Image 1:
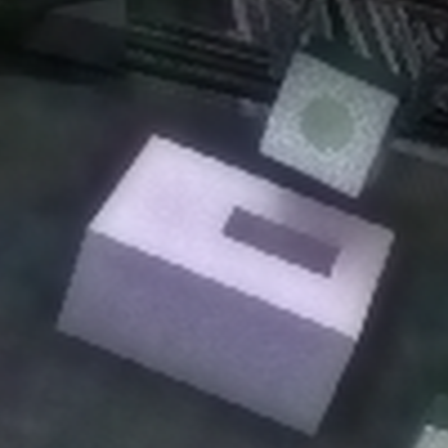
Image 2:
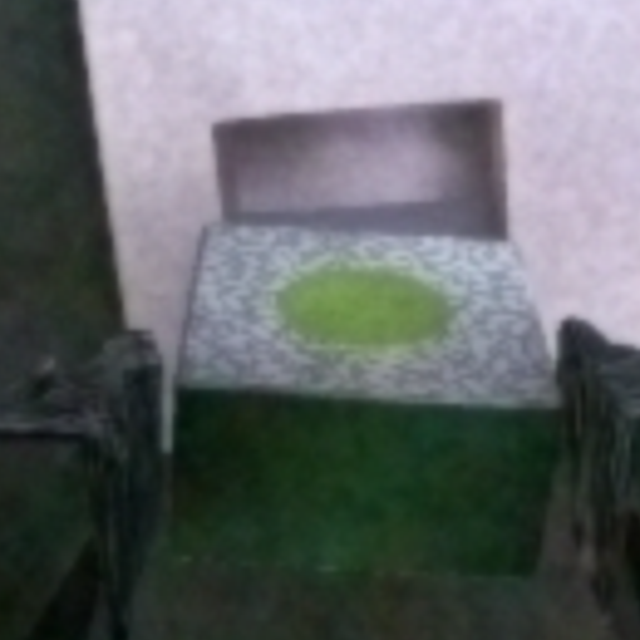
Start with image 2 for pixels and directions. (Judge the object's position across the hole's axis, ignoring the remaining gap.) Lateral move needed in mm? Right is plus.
1.6 mm
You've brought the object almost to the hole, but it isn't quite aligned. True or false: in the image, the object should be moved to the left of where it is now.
False
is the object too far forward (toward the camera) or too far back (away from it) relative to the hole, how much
too far back, 3.5 mm
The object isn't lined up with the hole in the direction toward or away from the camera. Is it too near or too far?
Too far
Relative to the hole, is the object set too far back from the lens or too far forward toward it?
Too far back from the lens, 3.5 mm.
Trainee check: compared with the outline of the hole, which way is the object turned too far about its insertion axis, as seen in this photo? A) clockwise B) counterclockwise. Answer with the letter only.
A
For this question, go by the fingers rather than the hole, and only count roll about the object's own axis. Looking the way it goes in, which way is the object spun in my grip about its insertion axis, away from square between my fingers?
Clockwise
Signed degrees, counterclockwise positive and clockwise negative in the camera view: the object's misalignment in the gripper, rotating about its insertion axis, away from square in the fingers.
-4°
